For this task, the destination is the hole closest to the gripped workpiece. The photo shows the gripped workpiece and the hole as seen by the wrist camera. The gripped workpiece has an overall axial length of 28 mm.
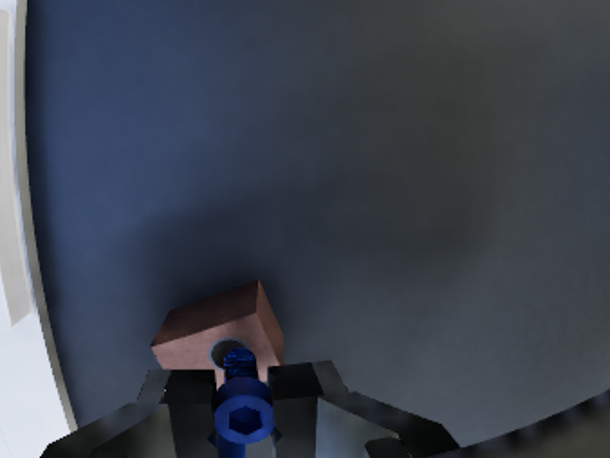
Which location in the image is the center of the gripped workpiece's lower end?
(240, 360)
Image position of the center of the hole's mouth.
(229, 355)
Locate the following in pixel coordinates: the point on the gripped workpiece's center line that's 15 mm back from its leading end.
(241, 389)
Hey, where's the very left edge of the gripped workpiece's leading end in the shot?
(224, 358)
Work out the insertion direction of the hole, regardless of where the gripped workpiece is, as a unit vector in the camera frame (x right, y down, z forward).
[0.04, -0.14, 0.99]
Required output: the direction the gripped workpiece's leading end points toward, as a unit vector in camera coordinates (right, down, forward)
[-0.04, -0.06, 1.00]
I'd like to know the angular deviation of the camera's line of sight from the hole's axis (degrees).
31
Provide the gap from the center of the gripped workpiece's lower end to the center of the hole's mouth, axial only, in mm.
2.3
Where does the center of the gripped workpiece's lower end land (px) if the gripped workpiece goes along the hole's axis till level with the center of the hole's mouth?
(240, 355)
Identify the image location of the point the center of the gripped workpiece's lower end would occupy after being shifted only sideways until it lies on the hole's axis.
(229, 359)
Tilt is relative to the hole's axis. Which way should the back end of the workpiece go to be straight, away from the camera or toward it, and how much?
Away from the camera, 5 degrees.
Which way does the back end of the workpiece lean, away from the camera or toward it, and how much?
Toward the camera, 5 degrees.
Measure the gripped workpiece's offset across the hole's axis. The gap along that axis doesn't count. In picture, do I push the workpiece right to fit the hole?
No
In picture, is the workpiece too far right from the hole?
Yes
